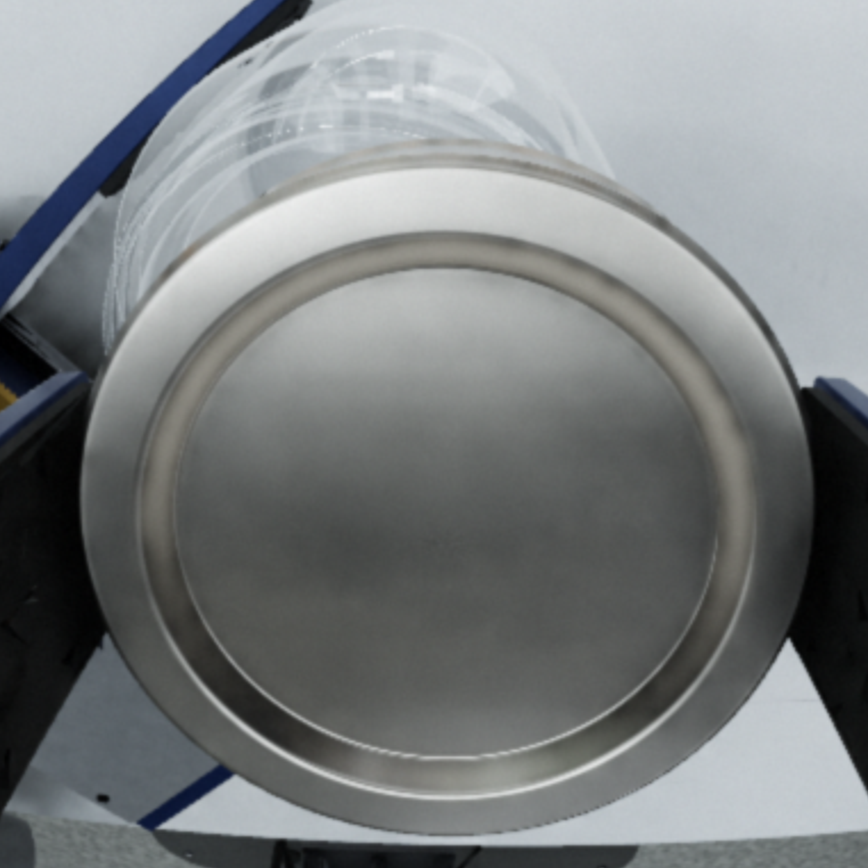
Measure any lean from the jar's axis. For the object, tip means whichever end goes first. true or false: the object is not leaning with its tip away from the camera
false
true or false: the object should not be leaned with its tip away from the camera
true
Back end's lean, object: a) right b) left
b
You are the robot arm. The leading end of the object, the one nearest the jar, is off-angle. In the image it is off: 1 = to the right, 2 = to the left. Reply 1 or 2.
1
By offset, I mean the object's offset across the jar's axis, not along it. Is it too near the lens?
No
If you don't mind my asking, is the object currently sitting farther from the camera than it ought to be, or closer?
farther
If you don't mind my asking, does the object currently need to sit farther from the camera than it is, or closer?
closer
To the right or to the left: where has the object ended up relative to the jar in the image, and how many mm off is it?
To the right, 13.6 mm
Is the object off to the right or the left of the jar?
It's off to the right.
